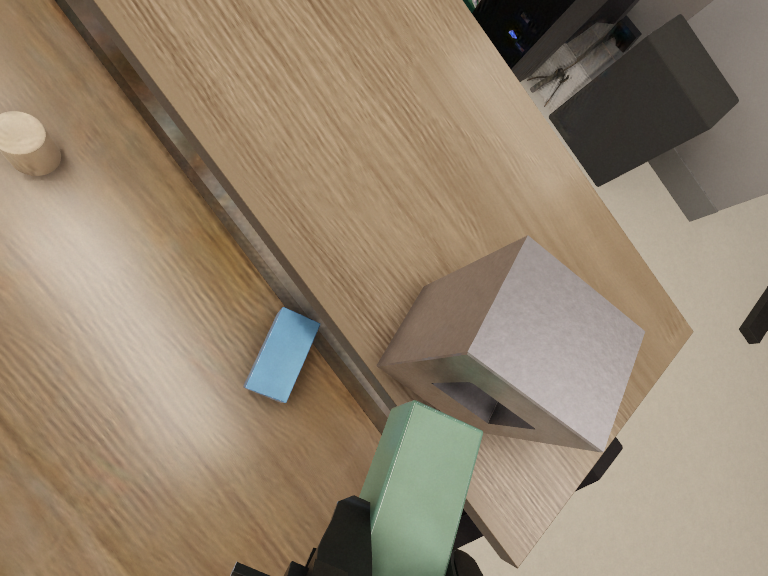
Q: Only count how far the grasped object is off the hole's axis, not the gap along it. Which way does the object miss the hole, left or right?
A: left

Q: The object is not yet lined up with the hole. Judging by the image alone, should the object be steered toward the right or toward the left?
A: Toward the right

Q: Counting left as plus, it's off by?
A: 13.3 mm

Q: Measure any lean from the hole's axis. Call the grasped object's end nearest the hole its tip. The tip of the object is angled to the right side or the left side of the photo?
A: It is angled to the left side.

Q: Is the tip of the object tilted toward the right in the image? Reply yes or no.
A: no
